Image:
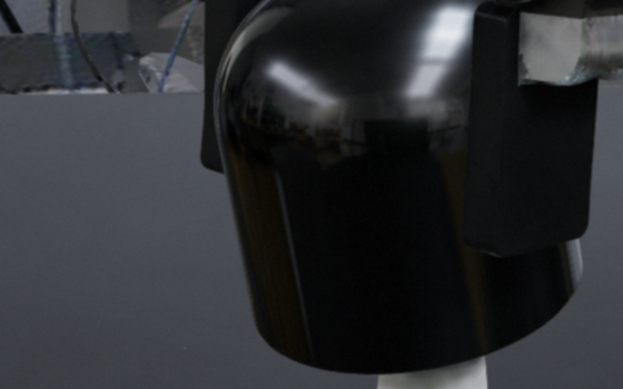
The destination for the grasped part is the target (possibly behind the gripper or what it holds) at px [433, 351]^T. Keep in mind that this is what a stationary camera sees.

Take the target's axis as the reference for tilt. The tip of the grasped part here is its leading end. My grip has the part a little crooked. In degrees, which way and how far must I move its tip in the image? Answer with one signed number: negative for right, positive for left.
10°
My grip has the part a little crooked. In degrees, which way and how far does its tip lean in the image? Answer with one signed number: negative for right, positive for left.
-10°
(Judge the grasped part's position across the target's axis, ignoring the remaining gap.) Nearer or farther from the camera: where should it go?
nearer
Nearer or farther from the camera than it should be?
farther
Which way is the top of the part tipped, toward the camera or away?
toward
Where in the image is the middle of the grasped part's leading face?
[416, 287]
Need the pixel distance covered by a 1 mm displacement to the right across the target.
6.3
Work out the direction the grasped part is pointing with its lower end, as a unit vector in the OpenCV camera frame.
[0.17, 0.88, 0.44]
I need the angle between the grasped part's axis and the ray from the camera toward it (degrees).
61
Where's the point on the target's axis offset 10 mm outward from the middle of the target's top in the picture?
[434, 291]
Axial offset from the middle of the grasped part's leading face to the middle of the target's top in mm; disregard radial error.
10 mm
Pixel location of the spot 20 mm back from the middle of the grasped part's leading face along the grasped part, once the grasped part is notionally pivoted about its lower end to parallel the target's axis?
[419, 165]
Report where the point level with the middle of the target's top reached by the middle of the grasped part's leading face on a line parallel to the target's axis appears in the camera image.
[415, 344]
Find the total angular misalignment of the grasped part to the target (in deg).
15
